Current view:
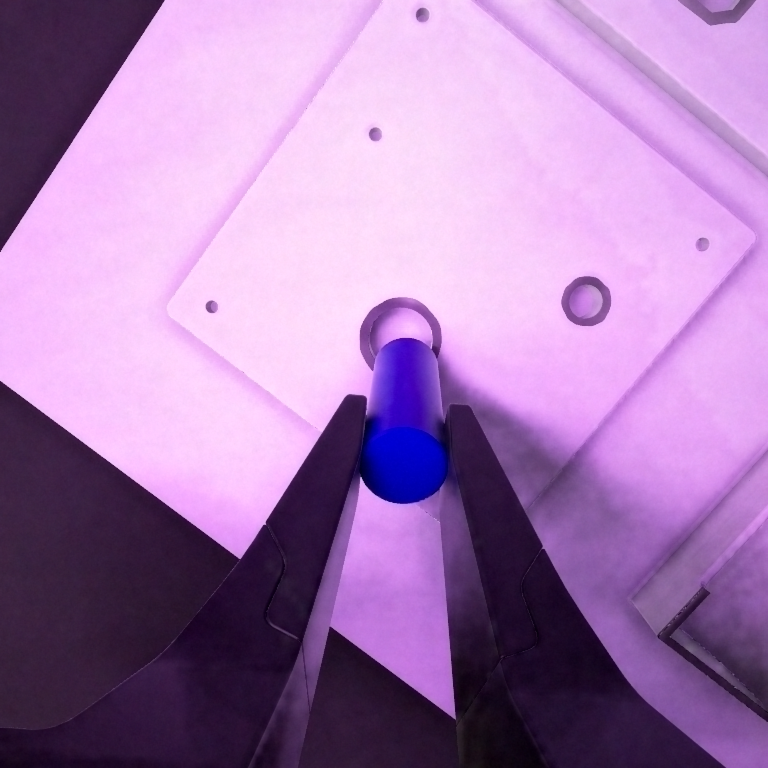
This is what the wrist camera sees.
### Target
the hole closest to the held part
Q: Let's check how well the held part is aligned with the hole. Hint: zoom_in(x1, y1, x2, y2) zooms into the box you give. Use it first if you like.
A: zoom_in(320, 240, 600, 520)
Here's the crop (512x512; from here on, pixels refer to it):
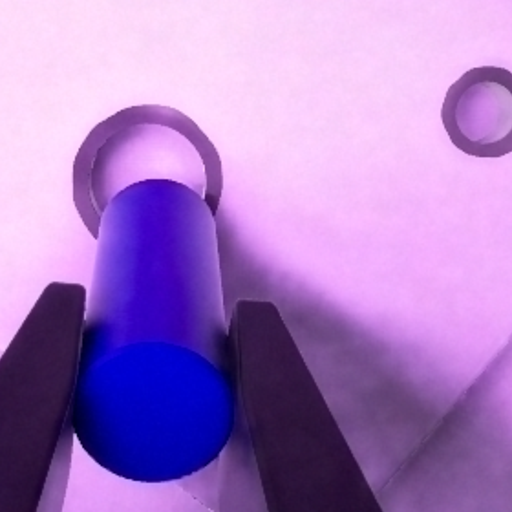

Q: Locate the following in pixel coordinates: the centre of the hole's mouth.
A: (147, 183)

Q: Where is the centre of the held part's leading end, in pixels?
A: (157, 232)

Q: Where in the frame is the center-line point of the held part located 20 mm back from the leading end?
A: (156, 292)

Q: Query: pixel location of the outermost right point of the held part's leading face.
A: (215, 232)

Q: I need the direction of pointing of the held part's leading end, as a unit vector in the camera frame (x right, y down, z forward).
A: [0.04, -0.39, 0.92]

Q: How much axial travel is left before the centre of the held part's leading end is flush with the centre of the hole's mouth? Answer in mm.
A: Hard to tell when looking along the axis: about 1 to 18 mm. A side view would help.

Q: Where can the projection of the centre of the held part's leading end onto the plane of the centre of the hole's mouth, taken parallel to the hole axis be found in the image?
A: (157, 226)

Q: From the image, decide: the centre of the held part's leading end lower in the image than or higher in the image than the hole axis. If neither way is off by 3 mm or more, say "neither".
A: Lower

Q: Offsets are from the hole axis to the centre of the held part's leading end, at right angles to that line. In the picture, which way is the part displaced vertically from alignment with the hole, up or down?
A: Down

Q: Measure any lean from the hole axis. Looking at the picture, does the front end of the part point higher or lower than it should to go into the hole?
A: higher

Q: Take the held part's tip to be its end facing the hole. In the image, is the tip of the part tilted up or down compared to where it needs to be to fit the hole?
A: up
